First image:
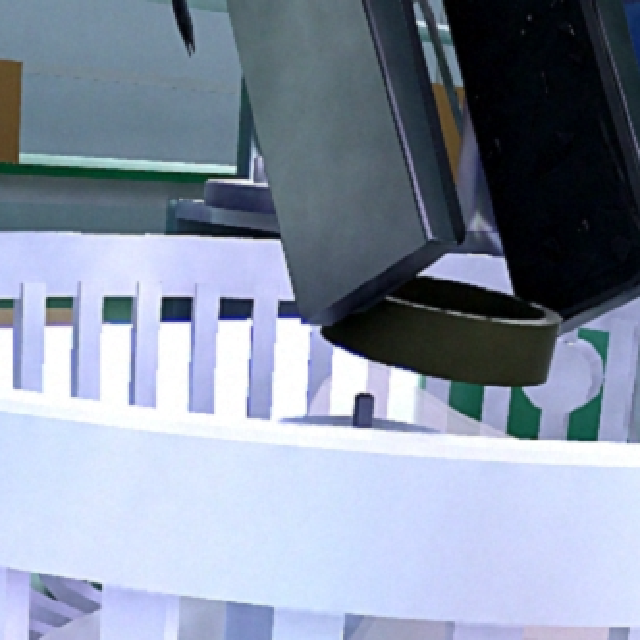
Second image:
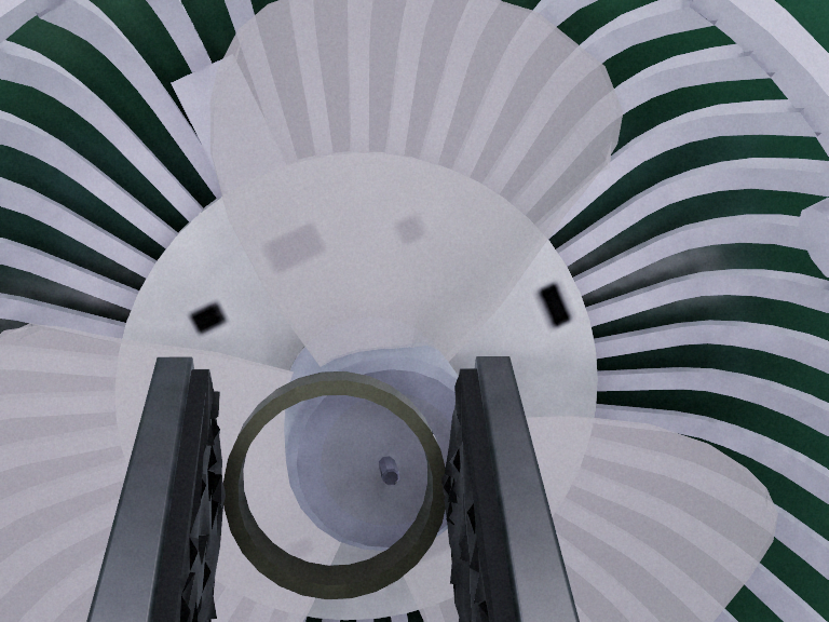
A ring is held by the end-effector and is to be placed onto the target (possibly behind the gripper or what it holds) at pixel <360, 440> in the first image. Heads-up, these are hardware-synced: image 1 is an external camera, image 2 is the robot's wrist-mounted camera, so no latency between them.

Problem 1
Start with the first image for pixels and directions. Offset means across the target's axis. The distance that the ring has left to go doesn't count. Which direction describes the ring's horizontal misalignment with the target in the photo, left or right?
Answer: Right
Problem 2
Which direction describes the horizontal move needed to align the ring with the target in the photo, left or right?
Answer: Left
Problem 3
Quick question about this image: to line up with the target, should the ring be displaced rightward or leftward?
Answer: It should be displaced leftward.
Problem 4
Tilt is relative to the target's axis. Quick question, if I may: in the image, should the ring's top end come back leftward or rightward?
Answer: It should come back 6.9° leftward.
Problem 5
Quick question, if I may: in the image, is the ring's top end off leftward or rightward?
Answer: It is off 6.9° rightward.
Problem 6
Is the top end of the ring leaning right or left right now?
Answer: Right
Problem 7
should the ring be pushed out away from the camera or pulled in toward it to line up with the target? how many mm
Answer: pulled in toward the camera, 4 mm
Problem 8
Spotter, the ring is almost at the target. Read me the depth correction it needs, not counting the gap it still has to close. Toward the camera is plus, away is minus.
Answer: +4 mm
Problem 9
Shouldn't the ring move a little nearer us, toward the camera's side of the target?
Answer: Yes
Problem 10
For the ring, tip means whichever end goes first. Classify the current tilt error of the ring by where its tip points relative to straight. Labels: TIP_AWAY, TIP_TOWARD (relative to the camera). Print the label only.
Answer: TIP_AWAY
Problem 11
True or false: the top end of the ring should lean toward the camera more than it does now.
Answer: False
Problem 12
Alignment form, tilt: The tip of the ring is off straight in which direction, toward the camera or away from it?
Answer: The tip is off straight by 2.4° away from the camera.
